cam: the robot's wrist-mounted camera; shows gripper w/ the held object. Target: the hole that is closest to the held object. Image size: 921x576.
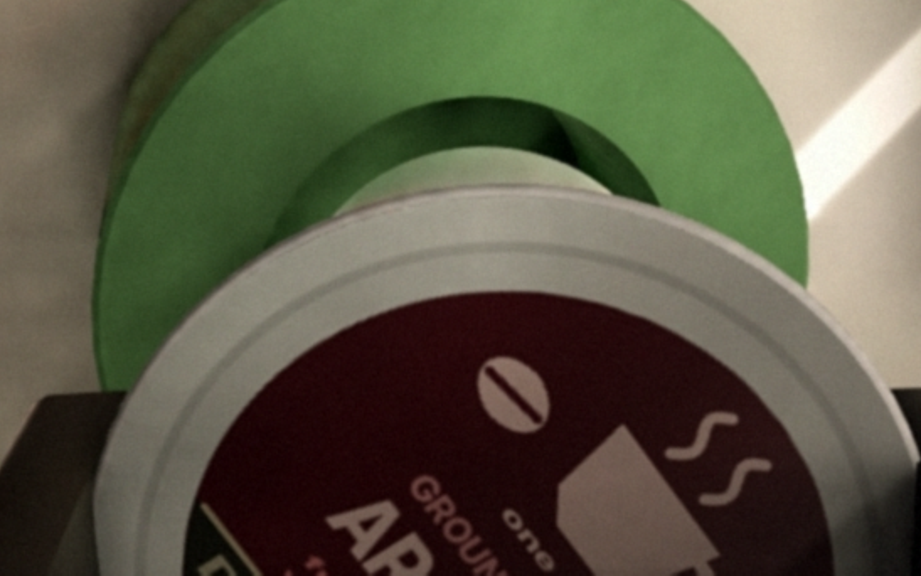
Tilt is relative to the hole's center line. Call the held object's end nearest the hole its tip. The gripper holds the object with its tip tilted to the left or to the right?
The tip is tilted to the right.
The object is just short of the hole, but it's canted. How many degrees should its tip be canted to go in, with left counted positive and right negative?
+13°
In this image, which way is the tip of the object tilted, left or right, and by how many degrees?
Right, 13 degrees
